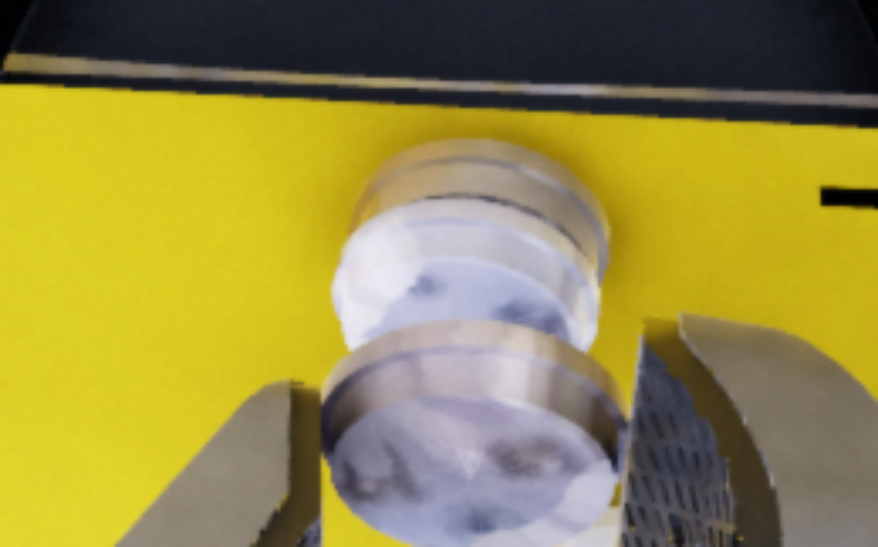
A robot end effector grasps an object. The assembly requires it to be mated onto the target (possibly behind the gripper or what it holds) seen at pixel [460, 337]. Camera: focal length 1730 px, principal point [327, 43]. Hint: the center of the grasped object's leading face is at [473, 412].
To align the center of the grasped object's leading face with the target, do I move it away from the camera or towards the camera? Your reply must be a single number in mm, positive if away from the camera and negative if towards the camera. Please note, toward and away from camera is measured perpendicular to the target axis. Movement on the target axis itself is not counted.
12
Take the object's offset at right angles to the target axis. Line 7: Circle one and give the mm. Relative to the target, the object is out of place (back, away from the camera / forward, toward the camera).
Forward, toward the camera, 12 mm
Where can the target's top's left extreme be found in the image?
[339, 322]
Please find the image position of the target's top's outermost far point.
[452, 411]
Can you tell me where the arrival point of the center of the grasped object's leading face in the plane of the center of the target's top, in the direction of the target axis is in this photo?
[490, 256]
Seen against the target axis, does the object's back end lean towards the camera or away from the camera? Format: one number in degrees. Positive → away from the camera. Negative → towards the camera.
0.8
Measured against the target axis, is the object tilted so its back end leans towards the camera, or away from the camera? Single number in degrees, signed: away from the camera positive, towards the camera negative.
0.8
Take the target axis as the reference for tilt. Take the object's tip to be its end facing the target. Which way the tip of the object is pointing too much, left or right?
It points too much to the left.
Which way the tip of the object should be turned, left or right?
It should be turned to the right.
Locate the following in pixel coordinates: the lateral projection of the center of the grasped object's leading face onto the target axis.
[442, 492]
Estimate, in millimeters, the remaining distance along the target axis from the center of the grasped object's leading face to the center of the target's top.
18 mm
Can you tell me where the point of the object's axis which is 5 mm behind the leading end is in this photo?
[471, 463]
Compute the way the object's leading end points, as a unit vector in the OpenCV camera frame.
[0.10, -0.67, 0.73]
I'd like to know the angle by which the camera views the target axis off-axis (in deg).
51.1 deg
